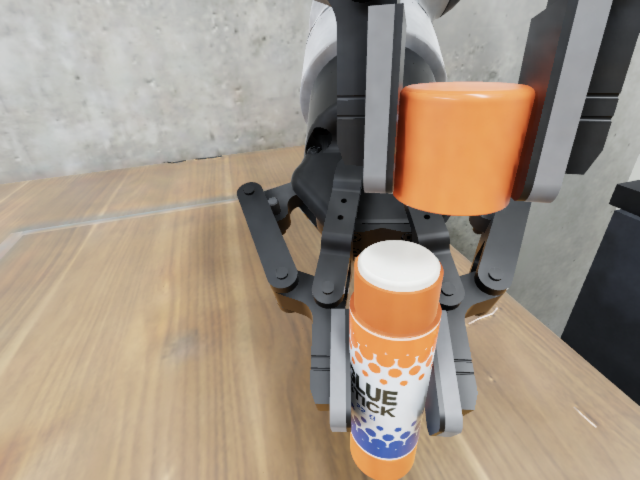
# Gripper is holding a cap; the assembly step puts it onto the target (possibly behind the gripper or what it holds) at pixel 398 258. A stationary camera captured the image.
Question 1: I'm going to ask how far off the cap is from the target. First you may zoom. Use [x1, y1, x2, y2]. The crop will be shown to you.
[240, 0, 600, 360]
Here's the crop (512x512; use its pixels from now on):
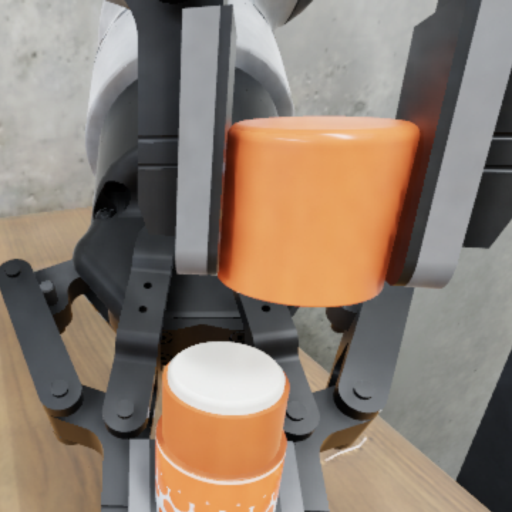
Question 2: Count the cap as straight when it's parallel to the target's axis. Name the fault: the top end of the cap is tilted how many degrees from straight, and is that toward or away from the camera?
3 degrees away from the camera
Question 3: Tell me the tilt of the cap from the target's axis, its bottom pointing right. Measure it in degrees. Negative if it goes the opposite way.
-1
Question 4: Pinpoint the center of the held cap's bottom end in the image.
[295, 275]
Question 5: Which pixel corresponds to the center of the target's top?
[224, 367]
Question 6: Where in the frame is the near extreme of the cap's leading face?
[297, 306]
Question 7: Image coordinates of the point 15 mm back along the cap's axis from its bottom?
[309, 187]
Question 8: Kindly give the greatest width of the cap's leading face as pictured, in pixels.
167
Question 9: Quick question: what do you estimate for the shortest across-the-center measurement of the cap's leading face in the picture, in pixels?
55
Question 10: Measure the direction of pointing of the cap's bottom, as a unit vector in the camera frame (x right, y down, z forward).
[0.03, 0.88, 0.47]
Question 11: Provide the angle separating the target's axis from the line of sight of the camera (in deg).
56
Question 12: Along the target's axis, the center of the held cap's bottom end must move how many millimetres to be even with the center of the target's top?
19.5 mm
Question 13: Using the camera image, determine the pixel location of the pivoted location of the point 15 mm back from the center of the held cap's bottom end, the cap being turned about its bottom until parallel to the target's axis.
[308, 188]
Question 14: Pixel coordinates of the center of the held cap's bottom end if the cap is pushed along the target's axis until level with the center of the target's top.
[282, 368]
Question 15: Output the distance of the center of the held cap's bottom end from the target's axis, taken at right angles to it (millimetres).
11.0
